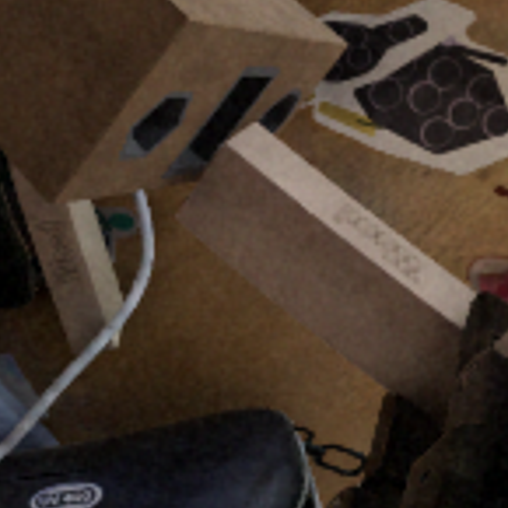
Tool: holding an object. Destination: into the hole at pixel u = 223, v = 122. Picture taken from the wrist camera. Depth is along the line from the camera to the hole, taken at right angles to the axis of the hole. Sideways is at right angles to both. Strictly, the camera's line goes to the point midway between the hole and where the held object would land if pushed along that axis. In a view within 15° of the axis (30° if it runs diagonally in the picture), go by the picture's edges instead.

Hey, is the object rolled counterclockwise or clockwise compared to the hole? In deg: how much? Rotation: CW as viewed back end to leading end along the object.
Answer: 15° counterclockwise

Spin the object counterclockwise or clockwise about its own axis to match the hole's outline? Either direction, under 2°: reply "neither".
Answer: clockwise

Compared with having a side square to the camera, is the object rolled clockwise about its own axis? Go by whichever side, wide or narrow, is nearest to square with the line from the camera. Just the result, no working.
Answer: no

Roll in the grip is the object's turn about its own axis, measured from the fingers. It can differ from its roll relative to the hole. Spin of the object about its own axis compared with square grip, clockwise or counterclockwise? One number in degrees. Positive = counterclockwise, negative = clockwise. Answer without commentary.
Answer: 12

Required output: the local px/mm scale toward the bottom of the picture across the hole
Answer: 4.6

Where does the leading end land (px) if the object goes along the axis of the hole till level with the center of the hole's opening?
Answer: (201, 156)

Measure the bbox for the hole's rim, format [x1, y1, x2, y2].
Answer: [171, 75, 272, 169]

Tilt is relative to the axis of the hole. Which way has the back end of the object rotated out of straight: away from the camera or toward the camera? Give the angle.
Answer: Away from the camera, 7°

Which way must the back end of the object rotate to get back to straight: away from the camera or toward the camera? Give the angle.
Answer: Toward the camera, 7°

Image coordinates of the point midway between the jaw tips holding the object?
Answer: (469, 369)

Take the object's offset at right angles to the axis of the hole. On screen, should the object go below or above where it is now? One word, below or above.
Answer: above

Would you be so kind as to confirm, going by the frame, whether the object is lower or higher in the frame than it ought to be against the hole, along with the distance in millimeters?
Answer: Lower, 8.7 mm

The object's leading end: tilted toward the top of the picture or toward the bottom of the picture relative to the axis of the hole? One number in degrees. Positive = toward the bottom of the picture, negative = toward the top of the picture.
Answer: 3

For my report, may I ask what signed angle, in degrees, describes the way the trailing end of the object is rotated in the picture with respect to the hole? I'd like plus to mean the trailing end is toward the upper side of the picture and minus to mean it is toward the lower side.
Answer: +3°

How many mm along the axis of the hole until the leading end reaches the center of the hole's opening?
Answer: 4.2 mm

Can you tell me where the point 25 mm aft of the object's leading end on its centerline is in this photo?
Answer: (303, 242)

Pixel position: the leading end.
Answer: (214, 169)
